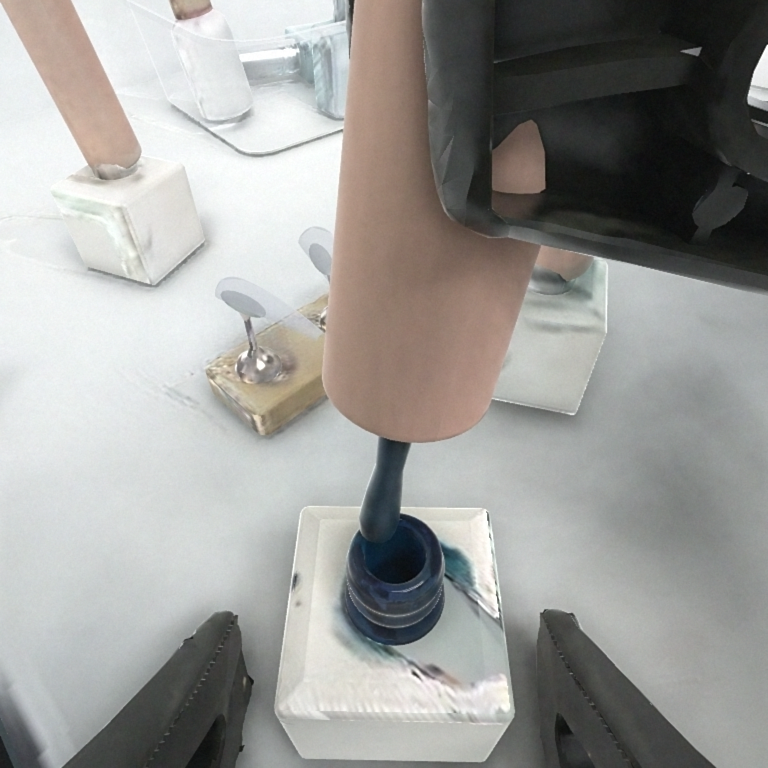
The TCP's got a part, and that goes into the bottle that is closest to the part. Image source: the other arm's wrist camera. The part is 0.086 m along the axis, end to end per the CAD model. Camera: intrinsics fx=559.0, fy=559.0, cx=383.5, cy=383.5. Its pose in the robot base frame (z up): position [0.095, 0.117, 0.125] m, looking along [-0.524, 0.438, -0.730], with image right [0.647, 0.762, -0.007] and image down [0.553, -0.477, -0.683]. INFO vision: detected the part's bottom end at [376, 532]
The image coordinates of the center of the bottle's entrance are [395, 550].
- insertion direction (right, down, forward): [0.01, 0.68, 0.73]
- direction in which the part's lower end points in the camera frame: [-0.12, 0.73, 0.67]
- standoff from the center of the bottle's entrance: 1 mm
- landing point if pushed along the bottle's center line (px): [376, 536]

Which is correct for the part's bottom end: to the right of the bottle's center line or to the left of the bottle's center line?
left

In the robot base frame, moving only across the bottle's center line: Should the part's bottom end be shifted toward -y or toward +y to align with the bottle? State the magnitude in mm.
1 mm +y

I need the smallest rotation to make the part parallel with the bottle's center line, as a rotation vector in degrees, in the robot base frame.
[9, -1, 0]

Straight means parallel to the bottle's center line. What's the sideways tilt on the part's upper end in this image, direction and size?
Right, 7°

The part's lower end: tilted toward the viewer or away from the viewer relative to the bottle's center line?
toward

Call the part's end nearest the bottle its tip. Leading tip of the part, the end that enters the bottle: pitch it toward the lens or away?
Away

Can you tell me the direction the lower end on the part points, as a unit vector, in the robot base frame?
[-0.02, -0.15, -0.99]

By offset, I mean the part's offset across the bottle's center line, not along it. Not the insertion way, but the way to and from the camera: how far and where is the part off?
2 mm too far from the camera

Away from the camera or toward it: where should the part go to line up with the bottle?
Toward it
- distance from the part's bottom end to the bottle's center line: 3 mm
